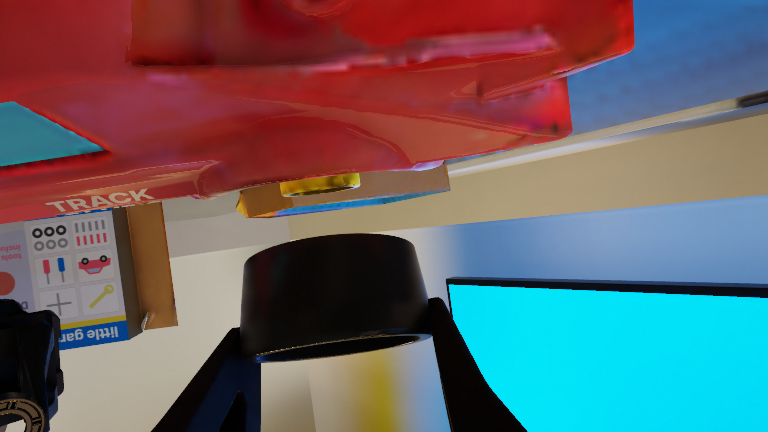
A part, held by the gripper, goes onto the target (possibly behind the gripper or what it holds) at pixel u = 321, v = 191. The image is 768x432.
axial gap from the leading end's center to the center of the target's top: 18 mm
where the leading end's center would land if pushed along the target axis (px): (322, 192)
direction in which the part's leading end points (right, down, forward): [-0.13, -0.94, 0.32]
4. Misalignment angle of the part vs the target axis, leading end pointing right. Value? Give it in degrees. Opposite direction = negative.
2
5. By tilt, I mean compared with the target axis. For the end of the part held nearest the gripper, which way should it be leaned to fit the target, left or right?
right
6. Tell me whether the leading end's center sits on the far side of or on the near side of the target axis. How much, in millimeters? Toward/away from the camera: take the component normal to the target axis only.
Hard to tell from this view: somewhere between 7 mm to the near side and 10 mm to the far side. A closer look or another angle would help.
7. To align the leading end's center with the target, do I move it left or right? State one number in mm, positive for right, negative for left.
0
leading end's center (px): (331, 259)
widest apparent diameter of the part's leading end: 173 px
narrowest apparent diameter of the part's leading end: 43 px
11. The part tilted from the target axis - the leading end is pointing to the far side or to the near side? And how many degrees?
18° to the far side
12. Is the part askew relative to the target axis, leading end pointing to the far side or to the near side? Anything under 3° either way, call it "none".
far side
